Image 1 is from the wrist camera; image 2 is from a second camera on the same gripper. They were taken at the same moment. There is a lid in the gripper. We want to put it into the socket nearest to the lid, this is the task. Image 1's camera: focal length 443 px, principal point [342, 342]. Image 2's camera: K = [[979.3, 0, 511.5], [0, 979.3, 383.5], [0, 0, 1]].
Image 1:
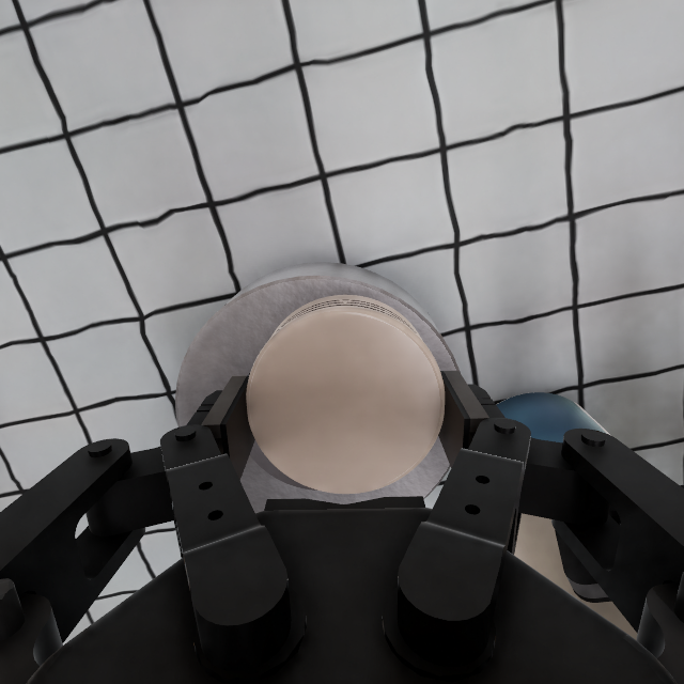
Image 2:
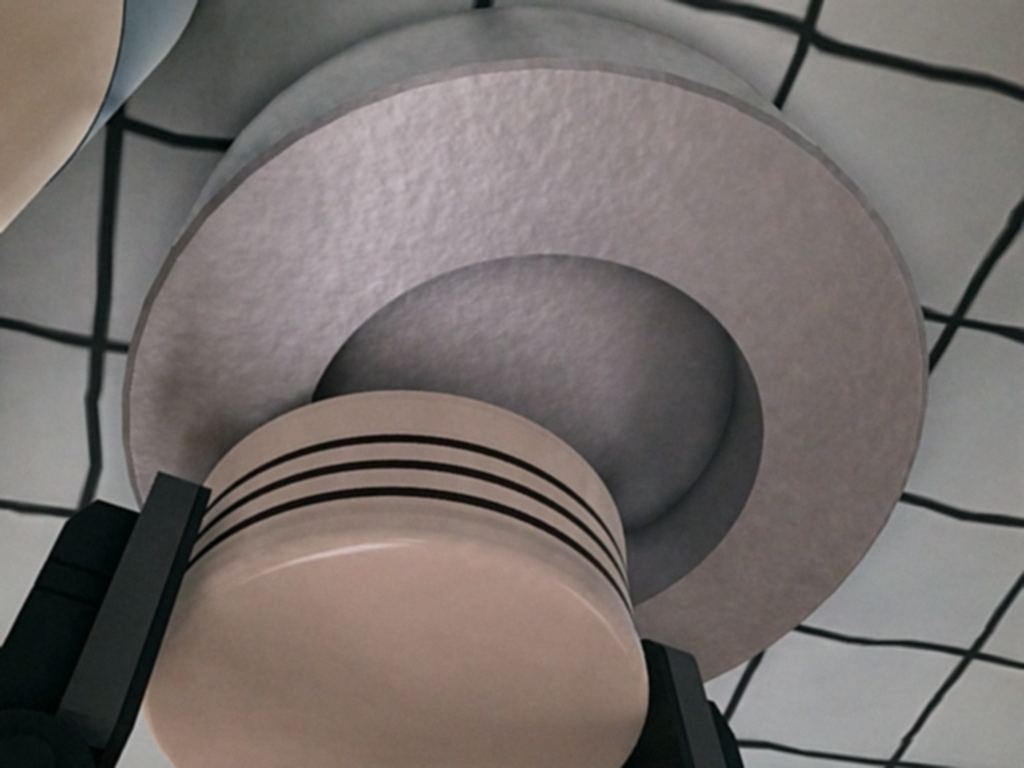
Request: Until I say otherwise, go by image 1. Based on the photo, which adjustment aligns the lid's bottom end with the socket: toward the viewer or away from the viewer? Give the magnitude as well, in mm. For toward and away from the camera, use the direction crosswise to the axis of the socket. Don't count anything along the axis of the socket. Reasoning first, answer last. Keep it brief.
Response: Image 1: leading end at [345, 379], socket at [319, 420]
Image 2: leading end at [409, 563], socket at [535, 466]
Let g be the gap along the axis, d the offset away from image 1's camera, and s the offset to the right in image 1
s ≈ 8.4 mm
In image 1 it looks -16.2 mm out along the axis: 0.49 g + 0.87 d - 0.04 s = -16.2
In image 2 it looks 11.2 mm out along the axis: 0.6 g - 0.59 d - 0.54 s = 11.2
Solving: g = 5.3 mm, d = -21.2 mm
Answer: 21.2 mm away

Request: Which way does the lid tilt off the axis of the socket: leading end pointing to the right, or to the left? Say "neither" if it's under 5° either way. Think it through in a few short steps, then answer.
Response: Leading end at [345, 379]
20 mm back along its center line: [345, 399]
If it were straight, that would be at [344, 403]
The difference has a component of 0.1 px to the right
At about 3.04 px/mm, that's 0.1 / 3.04 = 0.0 mm
Its rear end leans asin(0.0 / 20) = 0° that way
Answer: neither

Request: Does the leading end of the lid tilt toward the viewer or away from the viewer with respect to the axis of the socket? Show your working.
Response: Leading end at [345, 379]
20 mm back along its center line: [345, 399]
If it were straight, that would be at [344, 403]
The difference has a component of 4.5 px toward the viewer
At about 2.74 px/mm, that's 4.5 / 2.74 = 1.6 mm
Its rear end leans asin(1.6 / 20) = 5° that way, so its leading end points away from the viewer
Answer: Away

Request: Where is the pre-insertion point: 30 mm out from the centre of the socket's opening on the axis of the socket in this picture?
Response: [313, 464]

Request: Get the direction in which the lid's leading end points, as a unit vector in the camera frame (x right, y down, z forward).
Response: [0.01, -0.25, 0.97]

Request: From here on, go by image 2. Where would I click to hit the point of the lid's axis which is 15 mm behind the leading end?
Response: [403, 645]

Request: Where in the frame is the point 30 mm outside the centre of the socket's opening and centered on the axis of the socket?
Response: [559, 615]

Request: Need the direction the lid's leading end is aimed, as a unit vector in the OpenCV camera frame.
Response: [-0.03, -0.58, 0.81]

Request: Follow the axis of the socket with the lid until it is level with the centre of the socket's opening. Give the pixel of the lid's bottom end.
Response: [410, 539]

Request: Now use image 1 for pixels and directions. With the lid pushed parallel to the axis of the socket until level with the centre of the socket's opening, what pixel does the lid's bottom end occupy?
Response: [345, 373]

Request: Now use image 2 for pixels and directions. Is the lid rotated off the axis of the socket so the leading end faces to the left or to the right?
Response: Right

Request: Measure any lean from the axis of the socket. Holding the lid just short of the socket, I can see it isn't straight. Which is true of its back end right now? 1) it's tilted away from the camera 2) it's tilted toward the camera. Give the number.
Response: 1

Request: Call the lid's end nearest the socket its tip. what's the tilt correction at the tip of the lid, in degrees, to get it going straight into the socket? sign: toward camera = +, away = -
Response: -4°
